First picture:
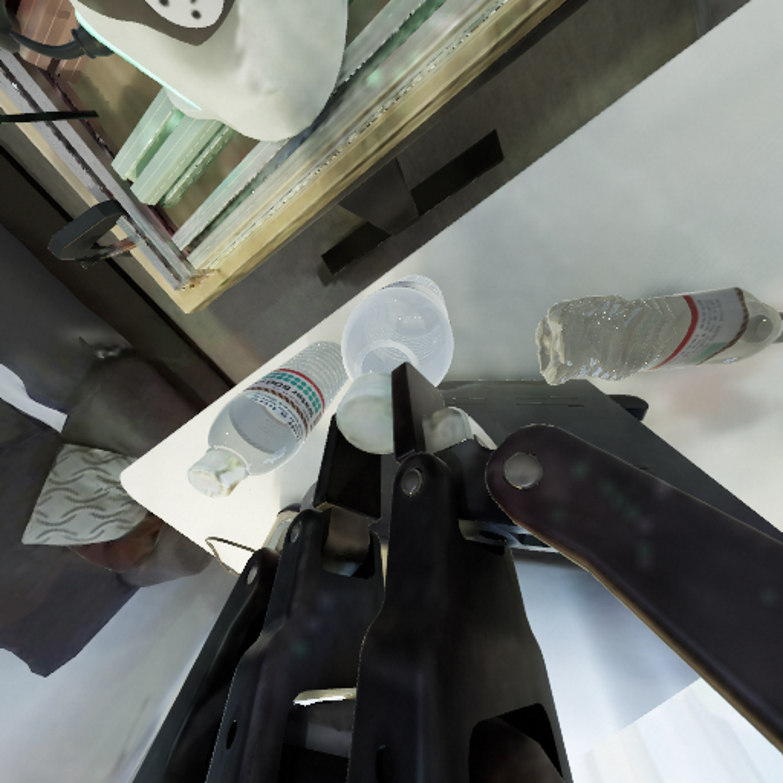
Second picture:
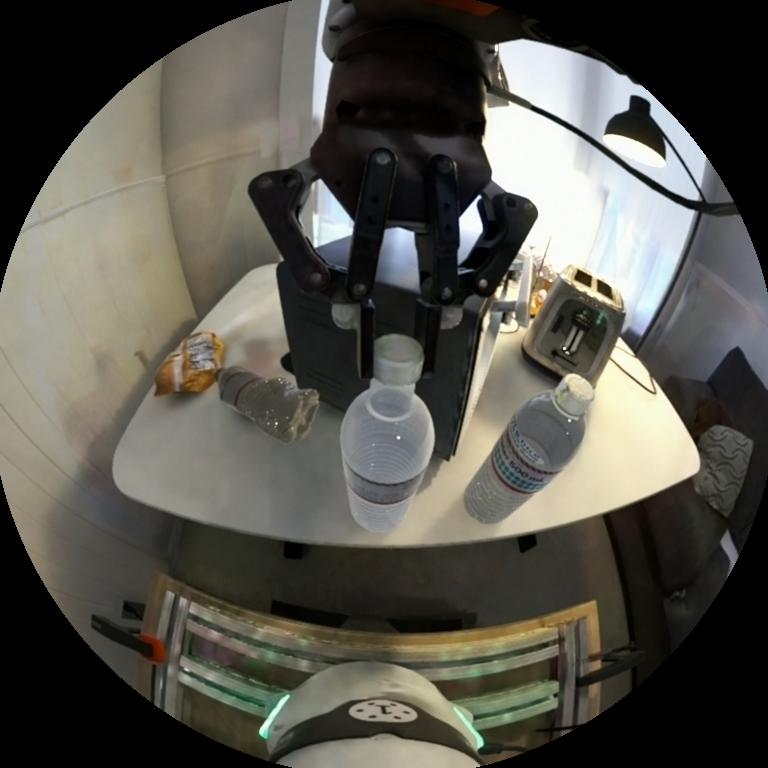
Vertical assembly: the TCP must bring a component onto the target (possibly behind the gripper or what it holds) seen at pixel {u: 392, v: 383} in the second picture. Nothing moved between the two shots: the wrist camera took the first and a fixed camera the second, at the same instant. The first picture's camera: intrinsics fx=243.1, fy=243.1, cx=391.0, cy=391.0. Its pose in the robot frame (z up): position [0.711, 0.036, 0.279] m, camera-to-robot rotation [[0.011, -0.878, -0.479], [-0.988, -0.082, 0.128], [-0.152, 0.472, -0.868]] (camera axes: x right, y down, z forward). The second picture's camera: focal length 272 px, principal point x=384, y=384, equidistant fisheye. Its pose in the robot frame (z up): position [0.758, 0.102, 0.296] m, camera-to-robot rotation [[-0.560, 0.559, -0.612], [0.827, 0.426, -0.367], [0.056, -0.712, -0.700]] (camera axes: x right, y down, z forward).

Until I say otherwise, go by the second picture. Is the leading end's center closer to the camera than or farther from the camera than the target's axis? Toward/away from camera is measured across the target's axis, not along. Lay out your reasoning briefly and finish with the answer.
The second picture: leading end at x=395, y=369, target at x=392, y=383
The first picture: leading end at x=381, y=403, target at x=381, y=386
Let g be the gap along the axis, d the offset away from the second picture's camera, and s the offset to the right in the second picture
s ≈ 0.7 mm
In the second picture it looks 7.5 mm out along the axis: 0.72 g + 0.7 d = 7.5
In the first picture it looks 2.4 mm across the axis (right is positive): 0.75 d - 0.67 s = 2.4
Solving: g = 6.7 mm, d = 3.8 mm
=> Farther
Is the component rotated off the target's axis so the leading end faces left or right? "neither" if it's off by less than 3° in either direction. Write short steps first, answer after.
Leading end at x=395, y=369
10 mm back along its center line: x=397, y=354
If it were straight, that would be at x=397, y=354
The difference has a component of 0.1 px right
At about 1.99 px/mm, that's 0.1 / 1.99 = 0.1 mm
Its tail end leans asin(0.1 / 10) = 1° that way, so its leading end points left
=> neither
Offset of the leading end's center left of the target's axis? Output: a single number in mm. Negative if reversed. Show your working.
Leading end at x=395, y=369, target at x=392, y=383
Gap along the axis ≈ 6.7 mm
Pushed straight on, it lands at x=394, y=378
Its miss has a component of 1.3 px right
Scale that way ≈ 1.86 px/mm
Offset = 1.3 / 1.86 = 0.7 mm
=> -0.7
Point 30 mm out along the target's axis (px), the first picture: x=362, y=434
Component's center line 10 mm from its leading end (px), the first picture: x=376, y=419
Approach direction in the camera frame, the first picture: [0.15, -0.47, 0.87]
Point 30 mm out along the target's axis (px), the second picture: x=397, y=336
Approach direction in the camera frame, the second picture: [-0.06, 0.71, 0.70]
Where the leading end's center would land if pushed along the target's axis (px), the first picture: x=384, y=395
